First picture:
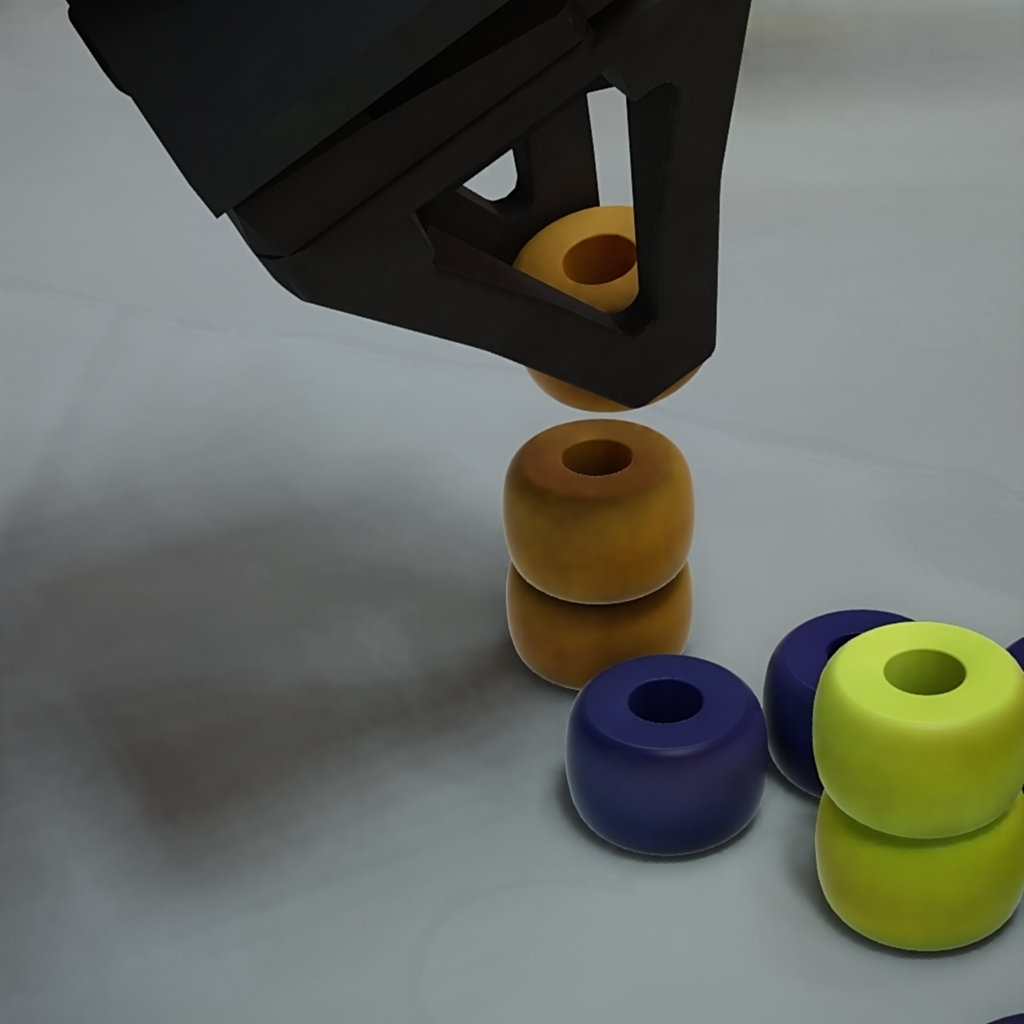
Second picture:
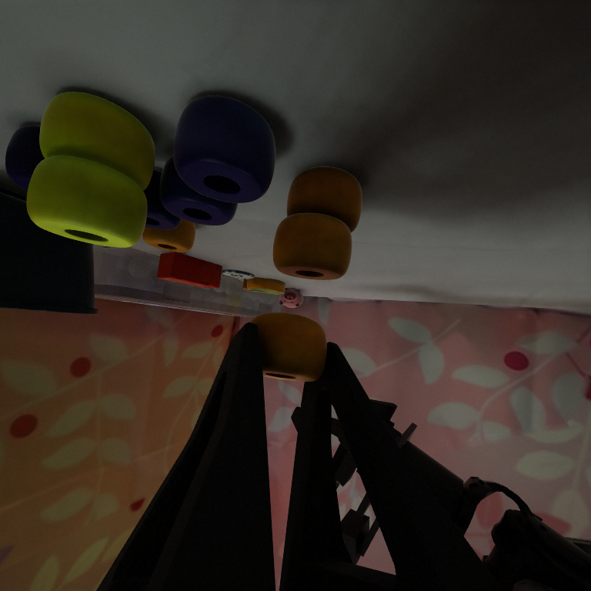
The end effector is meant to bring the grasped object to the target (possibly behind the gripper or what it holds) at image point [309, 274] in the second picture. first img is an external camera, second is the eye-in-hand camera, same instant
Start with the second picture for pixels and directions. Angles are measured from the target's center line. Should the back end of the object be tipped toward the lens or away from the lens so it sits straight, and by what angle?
Away from the lens, 16°
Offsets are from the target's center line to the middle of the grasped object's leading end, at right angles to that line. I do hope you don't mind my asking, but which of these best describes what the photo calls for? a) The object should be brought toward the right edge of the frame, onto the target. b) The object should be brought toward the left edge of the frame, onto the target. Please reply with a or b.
a
